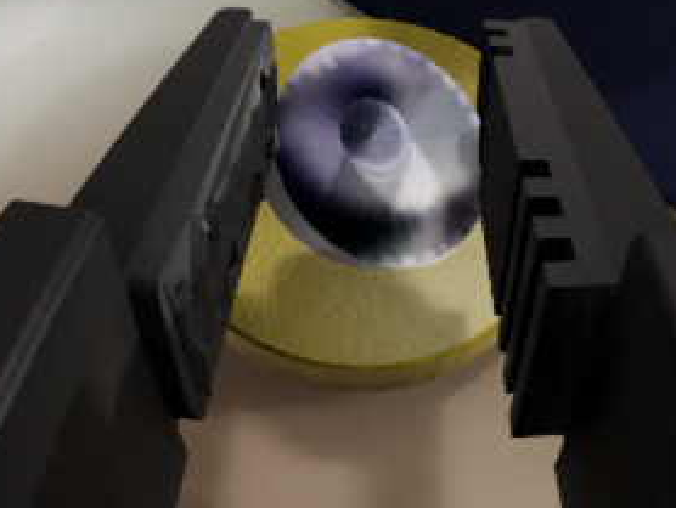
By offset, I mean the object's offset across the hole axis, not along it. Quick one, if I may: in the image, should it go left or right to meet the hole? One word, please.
left
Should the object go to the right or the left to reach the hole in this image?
The left
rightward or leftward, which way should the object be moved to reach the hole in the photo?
leftward
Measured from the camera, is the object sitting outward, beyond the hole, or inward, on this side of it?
Inward
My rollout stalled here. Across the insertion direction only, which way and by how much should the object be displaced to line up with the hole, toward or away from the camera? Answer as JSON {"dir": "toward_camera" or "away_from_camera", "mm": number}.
{"dir": "away_from_camera", "mm": 14.7}
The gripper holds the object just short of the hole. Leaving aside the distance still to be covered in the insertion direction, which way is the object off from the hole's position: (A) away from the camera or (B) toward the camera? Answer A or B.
B
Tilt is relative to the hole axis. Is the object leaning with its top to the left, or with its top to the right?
Top to the left
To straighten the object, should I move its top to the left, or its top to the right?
Top to the right
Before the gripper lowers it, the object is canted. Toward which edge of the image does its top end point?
Left
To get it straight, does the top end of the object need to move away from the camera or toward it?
Away
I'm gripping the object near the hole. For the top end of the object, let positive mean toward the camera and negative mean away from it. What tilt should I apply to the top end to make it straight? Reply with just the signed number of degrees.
-27
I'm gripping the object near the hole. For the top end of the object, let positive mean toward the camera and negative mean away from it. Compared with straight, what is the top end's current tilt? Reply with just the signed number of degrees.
27
